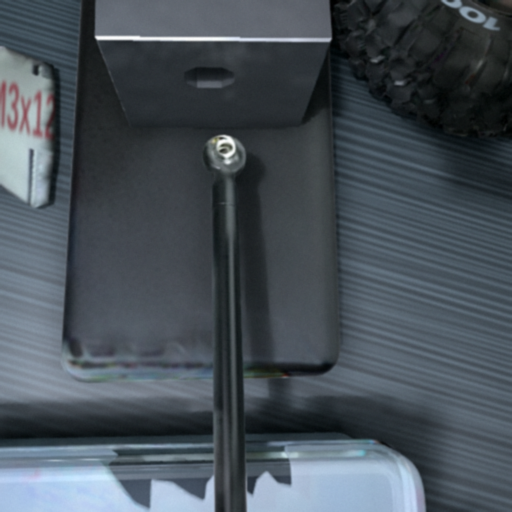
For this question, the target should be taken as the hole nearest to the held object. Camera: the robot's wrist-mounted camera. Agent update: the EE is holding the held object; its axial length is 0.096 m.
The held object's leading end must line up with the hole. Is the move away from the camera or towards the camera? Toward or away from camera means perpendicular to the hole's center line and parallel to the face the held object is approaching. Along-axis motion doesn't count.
towards
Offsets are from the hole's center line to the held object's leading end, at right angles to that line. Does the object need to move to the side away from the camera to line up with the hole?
No
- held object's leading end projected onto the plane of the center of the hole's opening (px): (222, 89)
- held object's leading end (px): (223, 138)
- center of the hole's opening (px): (209, 77)
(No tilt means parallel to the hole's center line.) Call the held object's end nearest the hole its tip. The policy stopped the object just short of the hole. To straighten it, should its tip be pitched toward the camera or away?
Its tip should be pitched toward the camera.
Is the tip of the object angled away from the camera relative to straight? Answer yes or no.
yes
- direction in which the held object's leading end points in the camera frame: [-0.04, -0.93, 0.36]
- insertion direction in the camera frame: [-0.04, -0.98, 0.18]
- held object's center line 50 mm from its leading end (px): (229, 360)
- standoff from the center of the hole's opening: 12.2 mm
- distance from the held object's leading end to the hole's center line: 5.7 mm
